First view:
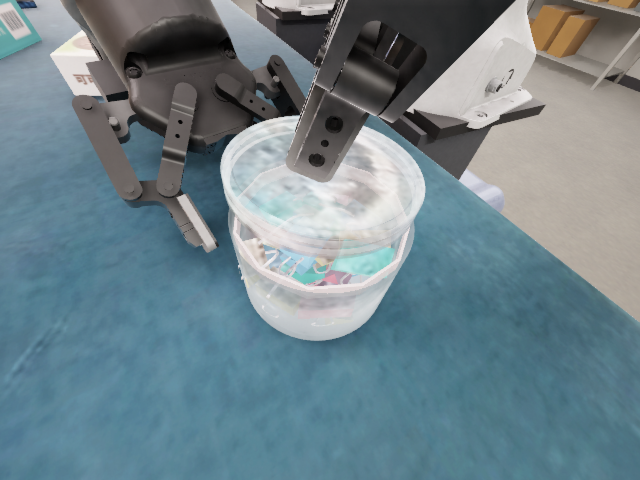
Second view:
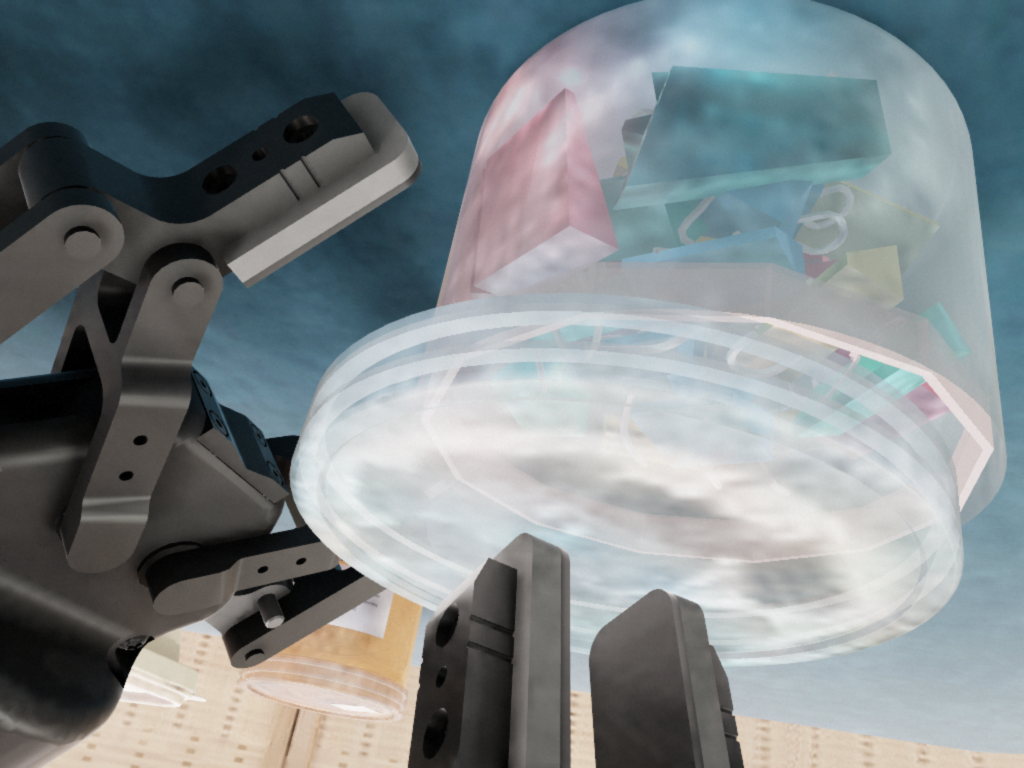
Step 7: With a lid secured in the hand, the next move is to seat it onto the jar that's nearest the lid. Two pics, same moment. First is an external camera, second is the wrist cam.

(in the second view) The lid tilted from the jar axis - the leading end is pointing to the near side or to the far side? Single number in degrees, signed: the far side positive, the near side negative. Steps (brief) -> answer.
Leading end at (614, 490)
10 mm back along its center line: (607, 546)
If it were straight, that would be at (607, 548)
The difference has a component of 1.2 px to the near side
At about 2.21 px/mm, that's 1.2 / 2.21 = 0.5 mm
Its tail end leans asin(0.5 / 10) = 3° that way, so its leading end points to the far side
Answer: 3
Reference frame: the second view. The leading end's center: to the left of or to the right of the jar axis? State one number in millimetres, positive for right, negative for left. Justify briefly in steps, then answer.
Leading end at (614, 490), jar at (688, 465)
Gap along the axis ≈ 8.9 mm
Pushed straight on, it lands at (620, 442)
Its miss has a component of 69.8 px left
Scale that way ≈ 5.93 px/mm
Offset = 69.8 / 5.93 = 11.8 mm
Answer: -11.8
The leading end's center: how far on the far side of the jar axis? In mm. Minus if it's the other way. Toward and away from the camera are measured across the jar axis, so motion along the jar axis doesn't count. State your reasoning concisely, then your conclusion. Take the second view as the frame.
The second view: leading end at (614, 490), jar at (688, 465)
The first view: leading end at (323, 182), jar at (322, 211)
Let g be the gap along the axis, d the offset away from the second view's camera, and s the offset to the right in the second view
s ≈ -11.8 mm
In the second view it looks 5.1 mm out along the axis: 0.9 g + 0.43 d + 0.02 s = 5.1
In the first view it looks -1.8 mm across the axis (right is positive): -0.81 d + 0.59 s = -1.8
Solving: g = 9.0 mm, d = -6.4 mm
Answer: -6.4
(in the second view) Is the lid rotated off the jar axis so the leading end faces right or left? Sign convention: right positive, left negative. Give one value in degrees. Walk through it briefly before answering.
Leading end at (614, 490)
10 mm back along its center line: (607, 546)
If it were straight, that would be at (607, 548)
The difference has a component of 0.6 px left
At about 6.35 px/mm, that's 0.6 / 6.35 = 0.1 mm
Its tail end leans asin(0.1 / 10) = 1° that way, so its leading end points right
Answer: 1
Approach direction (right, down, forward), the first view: [-0.08, 0.62, 0.78]
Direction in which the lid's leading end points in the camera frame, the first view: [-0.12, 0.64, 0.76]
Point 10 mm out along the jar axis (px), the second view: (683, 519)
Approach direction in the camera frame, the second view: [0.16, -0.86, 0.49]
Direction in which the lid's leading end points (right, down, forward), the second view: [0.18, -0.83, 0.53]
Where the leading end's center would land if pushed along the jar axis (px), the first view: (321, 194)
